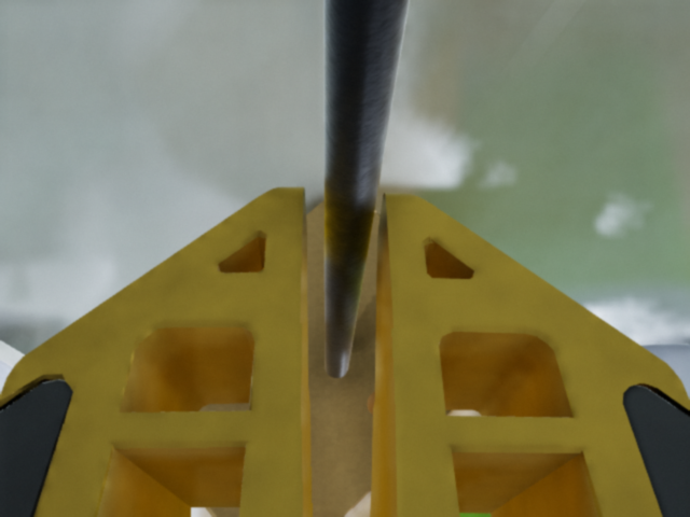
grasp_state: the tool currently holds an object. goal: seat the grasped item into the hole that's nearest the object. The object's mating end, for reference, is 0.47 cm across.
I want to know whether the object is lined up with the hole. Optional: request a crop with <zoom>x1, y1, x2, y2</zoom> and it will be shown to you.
<zoom>240, 250, 420, 430</zoom>
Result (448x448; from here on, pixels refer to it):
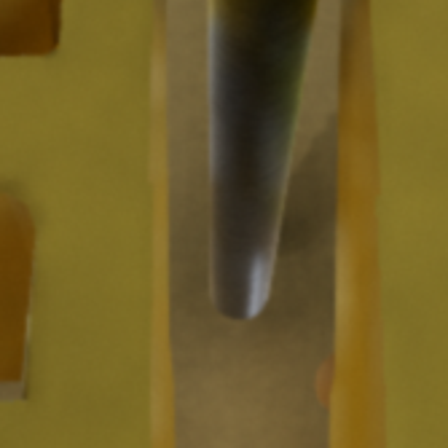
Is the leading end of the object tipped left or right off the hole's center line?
Left
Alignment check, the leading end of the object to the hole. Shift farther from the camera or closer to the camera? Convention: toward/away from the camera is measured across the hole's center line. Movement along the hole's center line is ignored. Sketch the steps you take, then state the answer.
Leading end at (238, 294), hole at (352, 383)
Gap along the axis ≈ 2.3 mm
Pushed straight in, it lands at (242, 304)
Its miss has a component of 111.2 px farther from the camera
Scale that way ≈ 12.99 px/mm
Offset = 111.2 / 12.99 = 8.6 mm
Answer: Closer
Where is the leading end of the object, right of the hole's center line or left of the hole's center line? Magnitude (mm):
5.7 mm left
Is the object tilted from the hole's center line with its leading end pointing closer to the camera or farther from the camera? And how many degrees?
4 degrees farther
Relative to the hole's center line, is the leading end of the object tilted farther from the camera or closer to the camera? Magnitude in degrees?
4 degrees farther
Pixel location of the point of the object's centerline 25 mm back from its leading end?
(247, 183)
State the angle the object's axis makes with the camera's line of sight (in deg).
16
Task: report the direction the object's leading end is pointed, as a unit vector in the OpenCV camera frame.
[-0.03, 0.41, 0.91]
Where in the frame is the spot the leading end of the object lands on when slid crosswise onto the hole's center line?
(349, 374)
